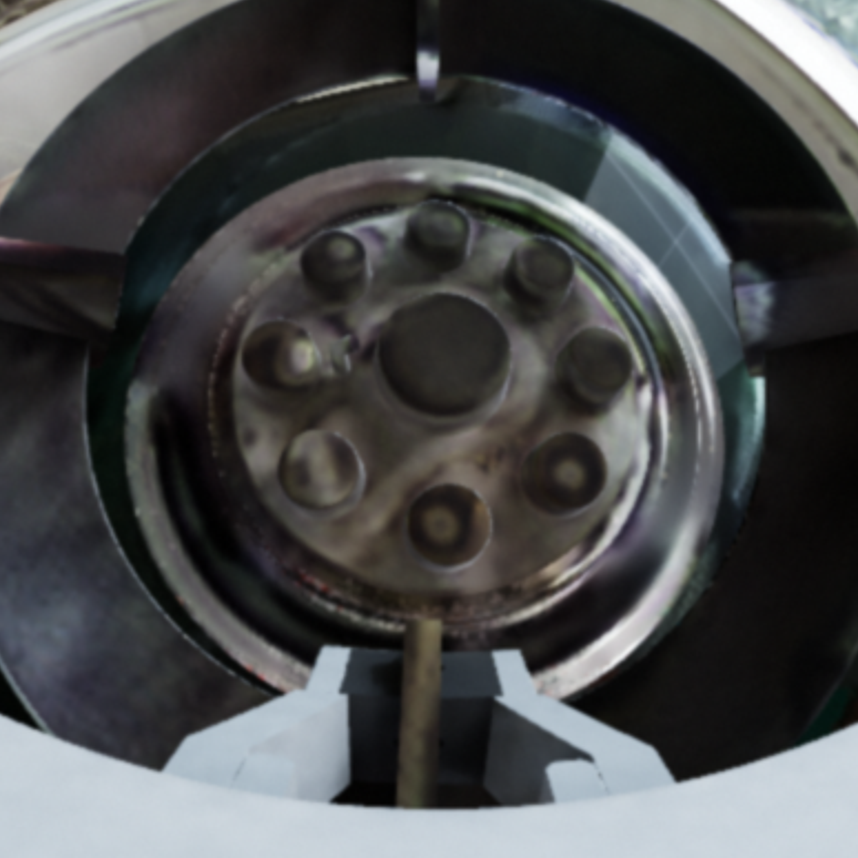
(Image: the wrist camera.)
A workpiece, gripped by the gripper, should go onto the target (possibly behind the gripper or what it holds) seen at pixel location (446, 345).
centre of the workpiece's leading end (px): x=426, y=361
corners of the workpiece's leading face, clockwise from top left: x=68, y=360, x=426, y=77, x=782, y=371, x=414, y=785
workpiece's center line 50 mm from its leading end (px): x=429, y=268
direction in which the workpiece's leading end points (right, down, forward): [0.05, 0.28, 0.96]
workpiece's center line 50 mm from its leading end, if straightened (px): x=446, y=241
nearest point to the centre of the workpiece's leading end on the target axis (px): x=452, y=321
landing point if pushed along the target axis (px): x=423, y=382
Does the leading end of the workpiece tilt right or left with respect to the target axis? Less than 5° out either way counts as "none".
none
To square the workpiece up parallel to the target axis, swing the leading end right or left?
left
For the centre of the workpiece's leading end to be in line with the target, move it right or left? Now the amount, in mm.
right, 5 mm
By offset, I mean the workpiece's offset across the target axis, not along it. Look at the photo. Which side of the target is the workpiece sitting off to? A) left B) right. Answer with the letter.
A
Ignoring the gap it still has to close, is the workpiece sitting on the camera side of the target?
Yes
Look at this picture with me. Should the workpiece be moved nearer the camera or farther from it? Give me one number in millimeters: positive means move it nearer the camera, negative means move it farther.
-14 mm
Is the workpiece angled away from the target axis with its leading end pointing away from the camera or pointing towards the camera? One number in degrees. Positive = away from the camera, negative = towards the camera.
7
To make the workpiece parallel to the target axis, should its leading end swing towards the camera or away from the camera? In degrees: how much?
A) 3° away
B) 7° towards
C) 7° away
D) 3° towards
B
